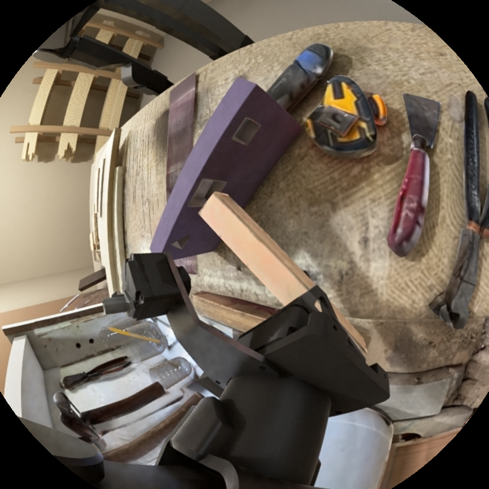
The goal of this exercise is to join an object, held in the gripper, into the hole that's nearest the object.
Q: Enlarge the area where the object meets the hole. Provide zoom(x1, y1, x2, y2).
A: zoom(150, 130, 300, 280)
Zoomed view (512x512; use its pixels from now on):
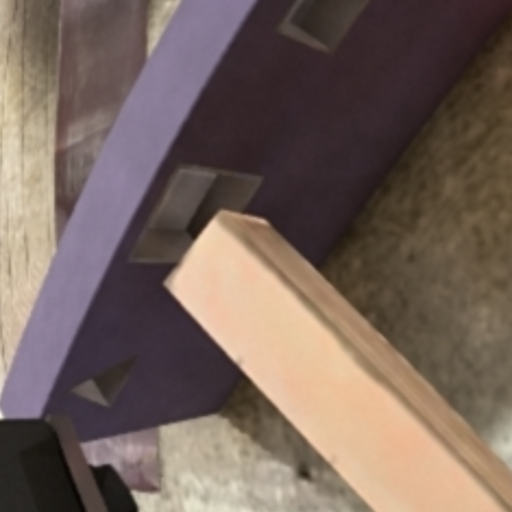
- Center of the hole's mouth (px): (196,217)
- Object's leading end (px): (215,249)
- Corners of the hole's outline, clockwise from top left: (180,168), (258,180), (209,259), (132,258)
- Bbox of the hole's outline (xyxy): [132, 168, 258, 259]
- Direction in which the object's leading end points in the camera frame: [-0.68, -0.72, 0.16]
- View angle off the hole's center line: 53 degrees
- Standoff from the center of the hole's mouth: 13 mm
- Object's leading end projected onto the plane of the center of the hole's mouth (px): (191,221)

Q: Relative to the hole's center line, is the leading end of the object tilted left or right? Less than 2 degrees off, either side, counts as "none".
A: Left

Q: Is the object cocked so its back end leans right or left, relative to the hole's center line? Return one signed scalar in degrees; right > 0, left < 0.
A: 3

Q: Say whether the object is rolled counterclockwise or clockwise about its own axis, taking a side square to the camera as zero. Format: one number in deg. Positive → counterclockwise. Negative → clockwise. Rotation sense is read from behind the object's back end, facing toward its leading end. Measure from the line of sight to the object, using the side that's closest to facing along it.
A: 18

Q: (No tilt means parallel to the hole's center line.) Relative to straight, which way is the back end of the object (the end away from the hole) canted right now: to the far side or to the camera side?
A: Far side

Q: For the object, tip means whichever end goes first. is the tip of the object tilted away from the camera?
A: no

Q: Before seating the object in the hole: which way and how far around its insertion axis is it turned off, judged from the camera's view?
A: clockwise 11°

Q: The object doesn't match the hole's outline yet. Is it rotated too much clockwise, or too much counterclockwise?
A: It's rotated too much clockwise.
